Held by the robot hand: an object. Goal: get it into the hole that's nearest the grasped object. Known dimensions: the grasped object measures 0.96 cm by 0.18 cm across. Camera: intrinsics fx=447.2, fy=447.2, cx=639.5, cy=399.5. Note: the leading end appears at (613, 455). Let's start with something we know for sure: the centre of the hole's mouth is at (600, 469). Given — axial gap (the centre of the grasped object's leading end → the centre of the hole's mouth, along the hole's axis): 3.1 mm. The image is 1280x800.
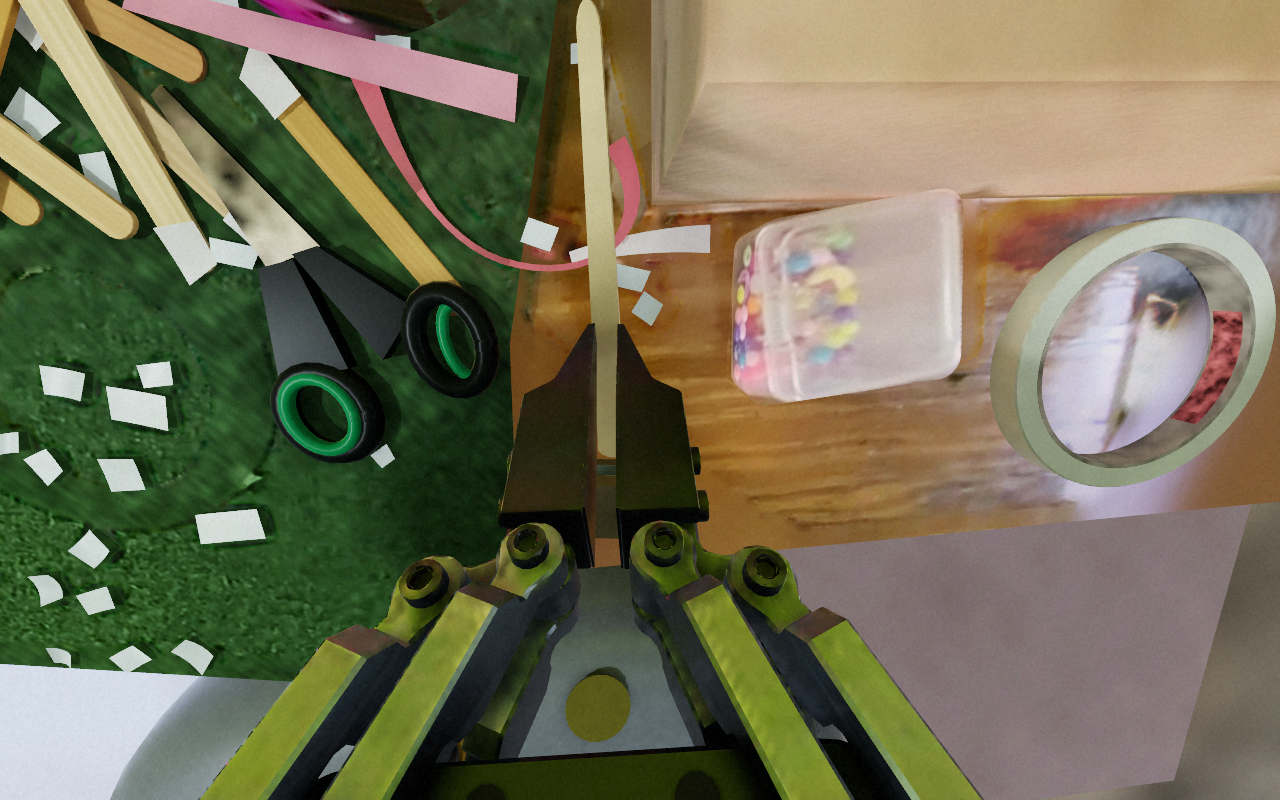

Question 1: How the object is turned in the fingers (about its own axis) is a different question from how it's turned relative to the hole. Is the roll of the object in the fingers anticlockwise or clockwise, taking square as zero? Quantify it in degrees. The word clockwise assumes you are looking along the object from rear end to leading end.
Clockwise, 6 degrees

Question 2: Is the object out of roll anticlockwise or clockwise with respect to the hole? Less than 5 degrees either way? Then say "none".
none

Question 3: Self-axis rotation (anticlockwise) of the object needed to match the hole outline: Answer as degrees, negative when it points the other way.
+2

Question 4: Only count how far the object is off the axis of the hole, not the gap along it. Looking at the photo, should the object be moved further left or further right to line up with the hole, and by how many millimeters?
Further left, 5 mm

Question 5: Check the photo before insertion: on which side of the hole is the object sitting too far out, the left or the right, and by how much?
The right, 5 mm

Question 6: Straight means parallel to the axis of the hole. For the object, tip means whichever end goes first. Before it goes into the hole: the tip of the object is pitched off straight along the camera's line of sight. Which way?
Toward the lens

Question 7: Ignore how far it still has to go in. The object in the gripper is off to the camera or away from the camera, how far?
Away from the camera, 3 mm.

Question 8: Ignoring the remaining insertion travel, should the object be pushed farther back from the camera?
No.

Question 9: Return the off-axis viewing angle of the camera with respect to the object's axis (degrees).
44 degrees

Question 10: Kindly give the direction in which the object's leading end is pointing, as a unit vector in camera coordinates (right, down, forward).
[0.00, 0.78, 0.63]

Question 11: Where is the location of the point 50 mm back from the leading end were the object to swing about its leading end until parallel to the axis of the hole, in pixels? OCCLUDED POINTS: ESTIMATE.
(606, 328)

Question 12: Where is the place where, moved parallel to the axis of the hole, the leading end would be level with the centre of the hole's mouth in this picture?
(613, 461)
